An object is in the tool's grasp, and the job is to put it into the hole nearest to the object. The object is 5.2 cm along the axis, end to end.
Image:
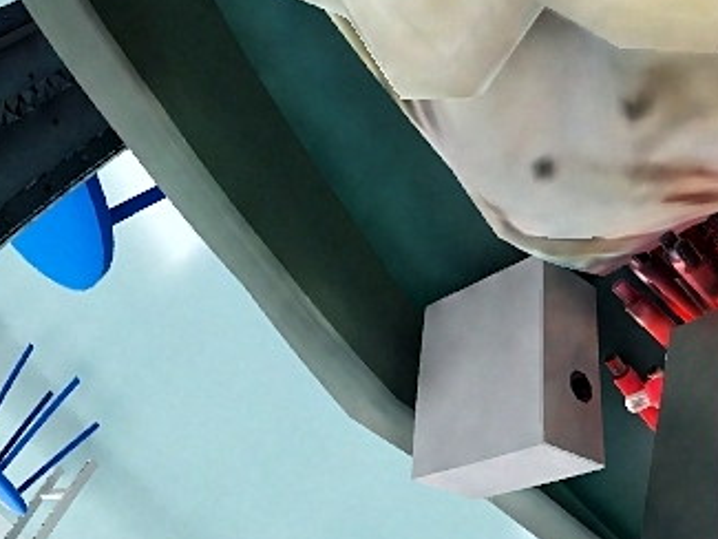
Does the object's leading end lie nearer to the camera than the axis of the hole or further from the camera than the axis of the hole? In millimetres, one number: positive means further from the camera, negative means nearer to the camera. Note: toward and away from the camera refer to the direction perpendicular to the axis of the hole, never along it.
-4.7
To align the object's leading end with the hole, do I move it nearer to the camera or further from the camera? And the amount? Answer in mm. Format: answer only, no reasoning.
4.7 mm further
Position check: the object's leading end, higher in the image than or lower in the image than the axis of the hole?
Lower
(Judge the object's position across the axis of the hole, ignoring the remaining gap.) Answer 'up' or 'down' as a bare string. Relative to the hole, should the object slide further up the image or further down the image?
up
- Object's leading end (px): (628, 405)
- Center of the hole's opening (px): (581, 386)
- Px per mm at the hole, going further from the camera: 2.9
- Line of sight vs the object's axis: 62.7°
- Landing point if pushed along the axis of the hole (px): (578, 421)
